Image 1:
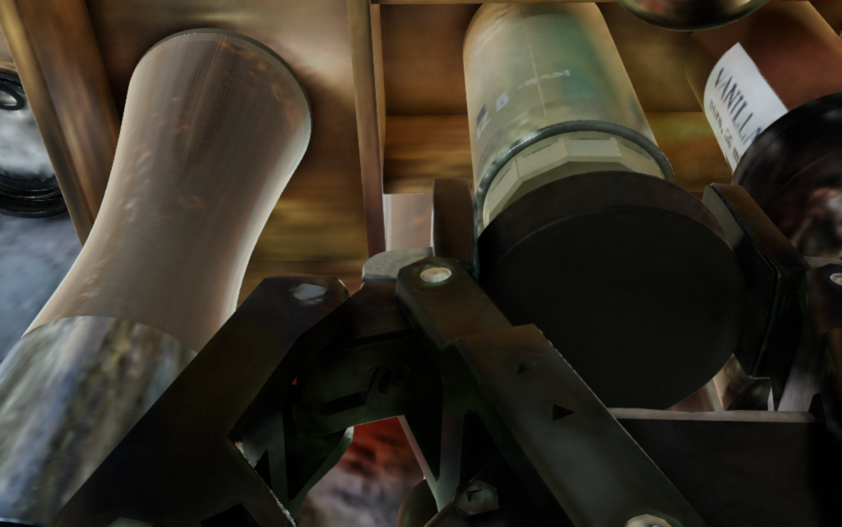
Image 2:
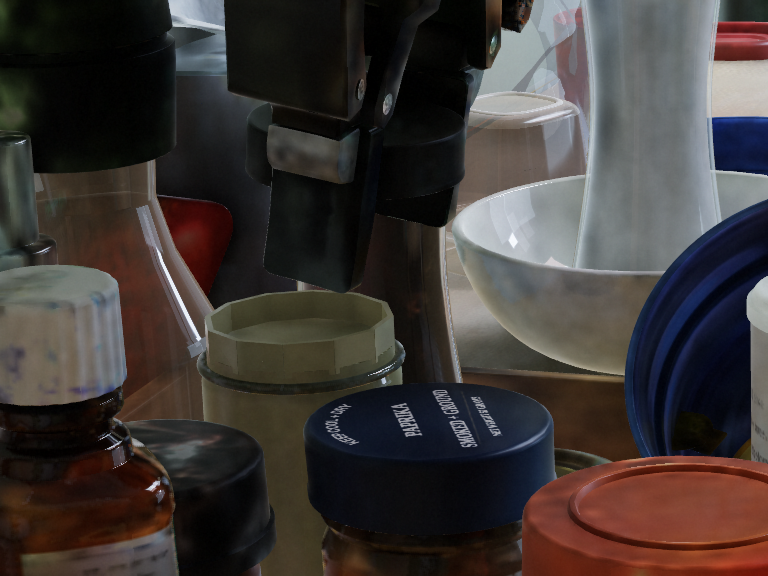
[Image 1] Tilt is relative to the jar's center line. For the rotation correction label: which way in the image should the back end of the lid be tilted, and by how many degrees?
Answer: Left, 2°
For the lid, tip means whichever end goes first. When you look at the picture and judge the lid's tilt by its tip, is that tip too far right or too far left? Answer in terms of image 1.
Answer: The tip is too far left.
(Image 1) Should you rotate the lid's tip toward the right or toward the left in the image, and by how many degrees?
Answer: Toward the right, 2°
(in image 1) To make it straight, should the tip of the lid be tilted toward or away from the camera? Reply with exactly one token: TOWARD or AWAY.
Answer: TOWARD
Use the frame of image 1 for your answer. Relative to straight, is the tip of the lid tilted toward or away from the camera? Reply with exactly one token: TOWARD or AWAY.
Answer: AWAY
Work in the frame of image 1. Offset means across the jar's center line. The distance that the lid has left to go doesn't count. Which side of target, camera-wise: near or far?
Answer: Near.
